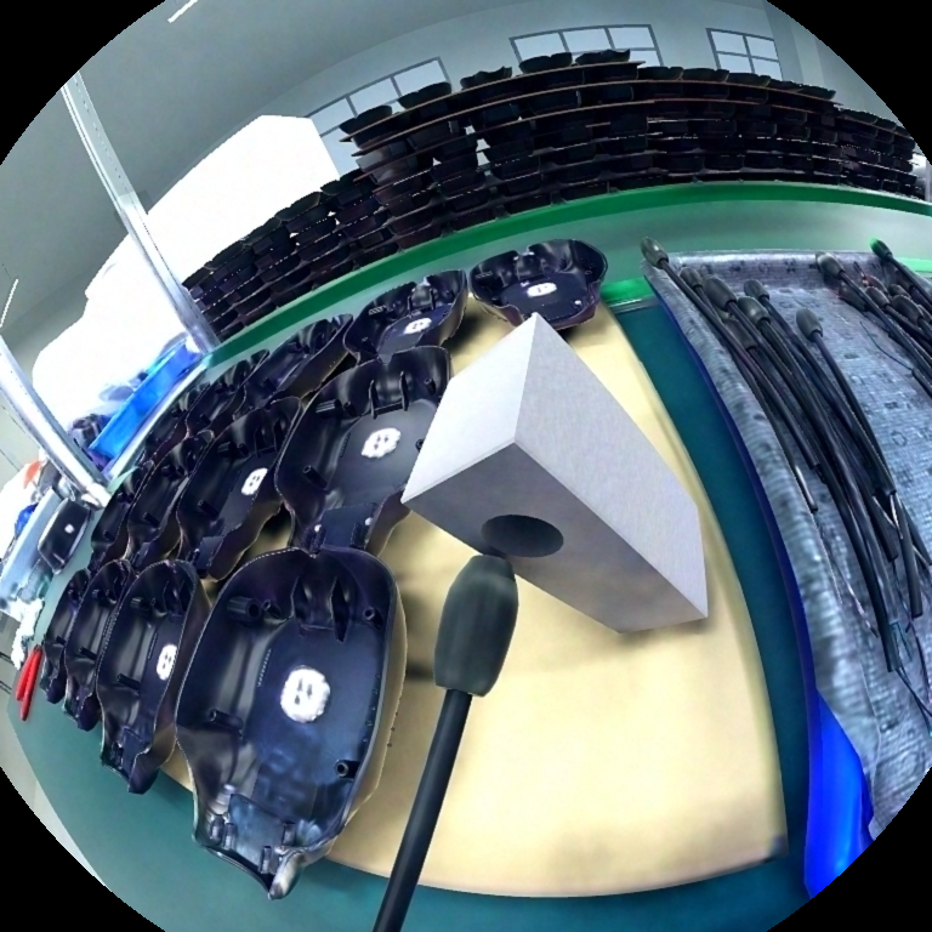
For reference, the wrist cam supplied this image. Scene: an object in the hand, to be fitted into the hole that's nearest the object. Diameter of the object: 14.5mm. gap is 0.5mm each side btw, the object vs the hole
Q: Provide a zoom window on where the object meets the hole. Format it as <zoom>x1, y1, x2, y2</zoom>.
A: <zoom>310, 390, 730, 810</zoom>
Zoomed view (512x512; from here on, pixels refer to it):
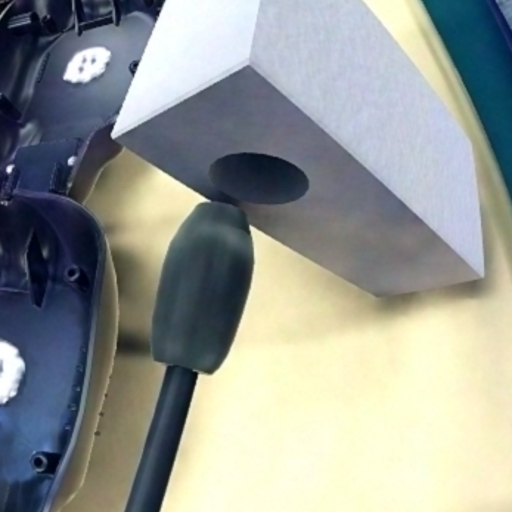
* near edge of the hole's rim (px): (265, 154)
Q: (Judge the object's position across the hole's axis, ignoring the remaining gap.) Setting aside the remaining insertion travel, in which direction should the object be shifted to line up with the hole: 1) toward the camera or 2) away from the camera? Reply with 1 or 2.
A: 1
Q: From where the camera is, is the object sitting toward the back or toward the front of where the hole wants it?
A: back
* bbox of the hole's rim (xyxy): [209, 152, 308, 204]
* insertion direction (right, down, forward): [0.22, -0.75, 0.62]
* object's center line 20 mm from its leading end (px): (194, 327)
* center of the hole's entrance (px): (258, 181)
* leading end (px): (221, 213)
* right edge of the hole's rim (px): (308, 189)
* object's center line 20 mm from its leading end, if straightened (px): (195, 326)
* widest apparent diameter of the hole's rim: 101 px
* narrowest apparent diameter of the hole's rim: 50 px
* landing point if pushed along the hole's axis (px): (223, 204)
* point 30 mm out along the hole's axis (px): (219, 378)
